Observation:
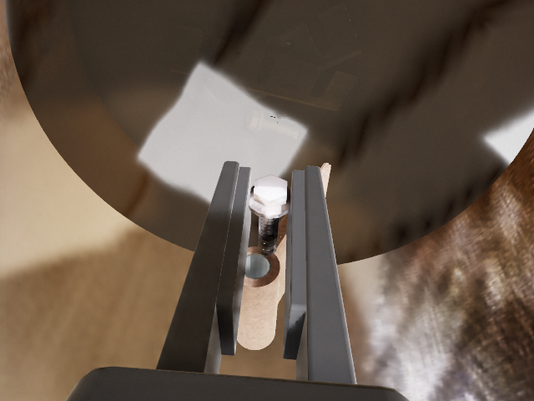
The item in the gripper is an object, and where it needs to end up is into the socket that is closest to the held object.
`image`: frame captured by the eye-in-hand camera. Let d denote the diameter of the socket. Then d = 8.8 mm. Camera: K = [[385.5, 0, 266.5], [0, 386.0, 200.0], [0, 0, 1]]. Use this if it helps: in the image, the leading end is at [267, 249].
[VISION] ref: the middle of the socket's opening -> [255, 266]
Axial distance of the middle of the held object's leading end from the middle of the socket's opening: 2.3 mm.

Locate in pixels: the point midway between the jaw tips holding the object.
[270, 197]

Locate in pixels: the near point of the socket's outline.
[255, 278]

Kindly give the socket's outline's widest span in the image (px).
28 px

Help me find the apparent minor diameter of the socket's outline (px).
23 px

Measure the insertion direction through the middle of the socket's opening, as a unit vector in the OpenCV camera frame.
[-0.03, 0.71, 0.70]

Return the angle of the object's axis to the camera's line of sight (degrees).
36 degrees

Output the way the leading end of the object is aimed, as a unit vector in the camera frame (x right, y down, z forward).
[-0.03, 0.68, 0.73]

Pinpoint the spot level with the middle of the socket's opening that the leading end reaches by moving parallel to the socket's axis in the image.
[266, 254]

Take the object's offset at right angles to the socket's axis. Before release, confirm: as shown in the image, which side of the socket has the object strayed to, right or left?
Right

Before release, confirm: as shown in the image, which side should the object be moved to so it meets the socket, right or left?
Left

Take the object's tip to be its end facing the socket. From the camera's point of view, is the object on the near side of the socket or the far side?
The far side.

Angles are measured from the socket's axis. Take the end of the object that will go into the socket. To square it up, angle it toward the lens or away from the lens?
Toward the lens

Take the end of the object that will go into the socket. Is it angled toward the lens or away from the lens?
Away from the lens
